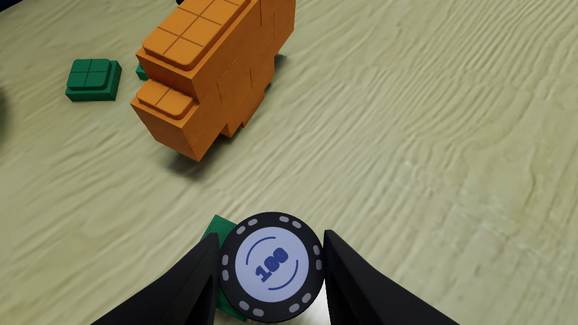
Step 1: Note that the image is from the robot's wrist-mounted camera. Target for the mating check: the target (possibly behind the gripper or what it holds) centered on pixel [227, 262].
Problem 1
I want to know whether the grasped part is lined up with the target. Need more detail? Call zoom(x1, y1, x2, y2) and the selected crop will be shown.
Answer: zoom(110, 55, 380, 325)
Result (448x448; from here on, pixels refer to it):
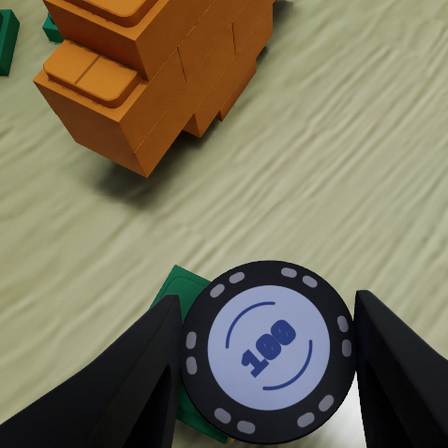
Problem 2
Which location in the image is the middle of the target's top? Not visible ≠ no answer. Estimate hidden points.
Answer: (195,344)
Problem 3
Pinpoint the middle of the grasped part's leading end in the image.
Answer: (268,347)
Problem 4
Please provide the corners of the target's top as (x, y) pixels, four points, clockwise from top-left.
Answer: (175,271), (271,317), (218,428), (114,373)
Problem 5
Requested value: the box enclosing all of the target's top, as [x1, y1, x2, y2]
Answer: [114, 271, 271, 428]
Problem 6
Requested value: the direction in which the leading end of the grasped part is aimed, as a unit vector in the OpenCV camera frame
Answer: [-0.04, 0.50, 0.86]
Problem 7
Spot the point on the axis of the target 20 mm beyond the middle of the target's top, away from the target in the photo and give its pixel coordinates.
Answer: (181,330)
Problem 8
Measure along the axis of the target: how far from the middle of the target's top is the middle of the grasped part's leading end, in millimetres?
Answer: Can't tell exactly when looking along the axis: roughly 2 to 16 mm. A look from the side would settle it.
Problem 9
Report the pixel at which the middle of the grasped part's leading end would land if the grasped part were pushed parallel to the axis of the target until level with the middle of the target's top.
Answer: (269,350)
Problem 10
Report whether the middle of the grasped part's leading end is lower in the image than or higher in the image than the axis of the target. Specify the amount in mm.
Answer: 1.1 mm lower
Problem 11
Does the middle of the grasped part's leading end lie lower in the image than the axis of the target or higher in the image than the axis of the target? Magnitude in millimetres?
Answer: 1.1 mm lower
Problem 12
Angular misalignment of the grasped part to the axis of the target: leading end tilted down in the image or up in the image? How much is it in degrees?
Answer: 5° down
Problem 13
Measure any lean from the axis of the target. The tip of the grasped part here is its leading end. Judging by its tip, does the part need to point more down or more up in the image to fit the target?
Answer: up
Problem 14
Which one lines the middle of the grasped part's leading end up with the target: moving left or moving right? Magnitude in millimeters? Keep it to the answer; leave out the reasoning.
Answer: 17.3 mm left
